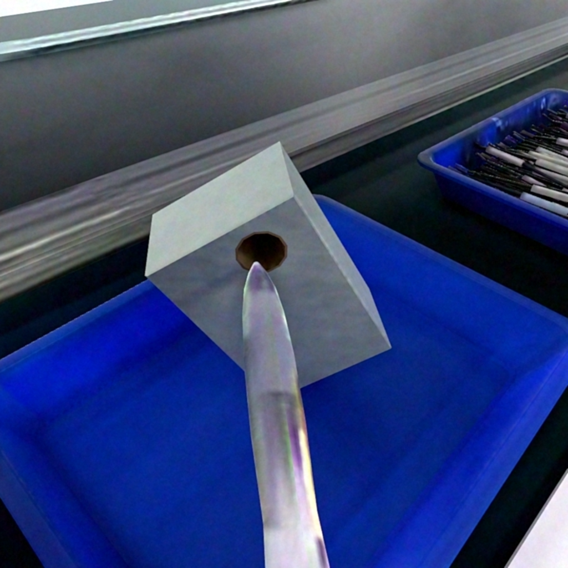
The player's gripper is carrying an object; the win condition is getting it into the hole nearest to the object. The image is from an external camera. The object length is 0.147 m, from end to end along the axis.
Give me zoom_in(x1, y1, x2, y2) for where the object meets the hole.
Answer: zoom_in(160, 180, 330, 350)
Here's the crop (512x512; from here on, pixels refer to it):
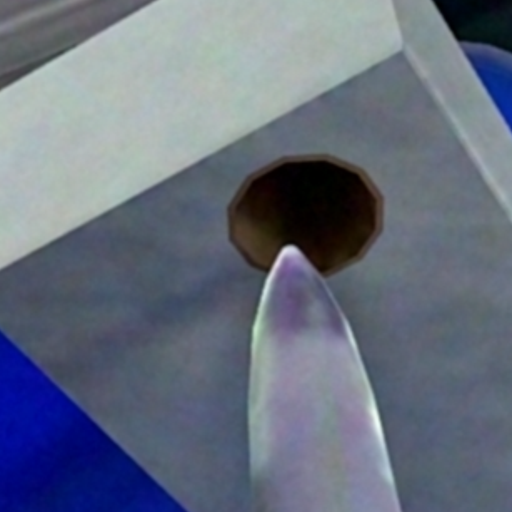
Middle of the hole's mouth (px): (306, 219)
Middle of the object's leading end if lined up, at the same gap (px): (308, 235)

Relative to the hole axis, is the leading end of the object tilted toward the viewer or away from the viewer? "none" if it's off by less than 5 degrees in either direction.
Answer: none

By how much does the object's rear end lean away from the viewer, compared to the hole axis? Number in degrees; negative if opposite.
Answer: -1.3
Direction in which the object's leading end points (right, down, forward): [-0.12, -0.64, 0.76]
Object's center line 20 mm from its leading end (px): (305, 369)
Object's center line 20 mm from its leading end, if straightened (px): (306, 372)

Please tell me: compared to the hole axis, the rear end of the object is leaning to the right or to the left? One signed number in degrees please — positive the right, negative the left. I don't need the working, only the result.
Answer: 0.0
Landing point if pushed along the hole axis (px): (287, 236)
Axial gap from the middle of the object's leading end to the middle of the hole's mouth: 3 mm

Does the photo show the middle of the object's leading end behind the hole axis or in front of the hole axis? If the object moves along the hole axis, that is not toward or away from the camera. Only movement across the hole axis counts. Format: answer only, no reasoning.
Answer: Behind

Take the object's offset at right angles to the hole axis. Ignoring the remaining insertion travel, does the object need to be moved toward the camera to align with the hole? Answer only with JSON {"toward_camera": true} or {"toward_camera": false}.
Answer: {"toward_camera": true}
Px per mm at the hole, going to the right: 8.6
